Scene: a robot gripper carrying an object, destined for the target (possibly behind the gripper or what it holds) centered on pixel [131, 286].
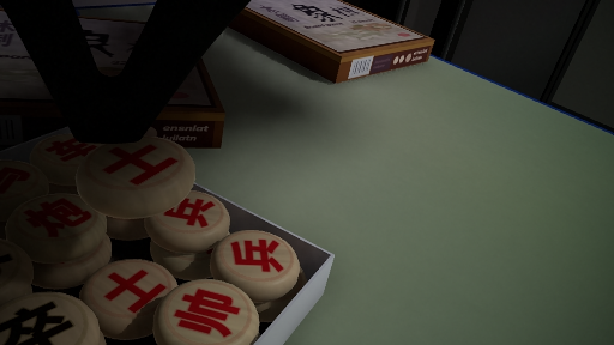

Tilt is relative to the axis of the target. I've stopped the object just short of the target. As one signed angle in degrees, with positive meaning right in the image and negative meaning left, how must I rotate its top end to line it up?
7°
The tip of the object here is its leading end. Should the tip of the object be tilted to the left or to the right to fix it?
The tip should be tilted to the left.
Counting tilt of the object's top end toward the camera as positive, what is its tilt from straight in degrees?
2°
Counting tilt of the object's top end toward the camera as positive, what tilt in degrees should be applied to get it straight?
-2°
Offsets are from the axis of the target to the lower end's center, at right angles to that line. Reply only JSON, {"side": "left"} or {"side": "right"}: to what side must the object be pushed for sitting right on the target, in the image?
{"side": "left"}
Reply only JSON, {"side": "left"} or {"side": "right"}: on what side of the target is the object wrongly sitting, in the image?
{"side": "right"}
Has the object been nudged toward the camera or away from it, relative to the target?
Toward it
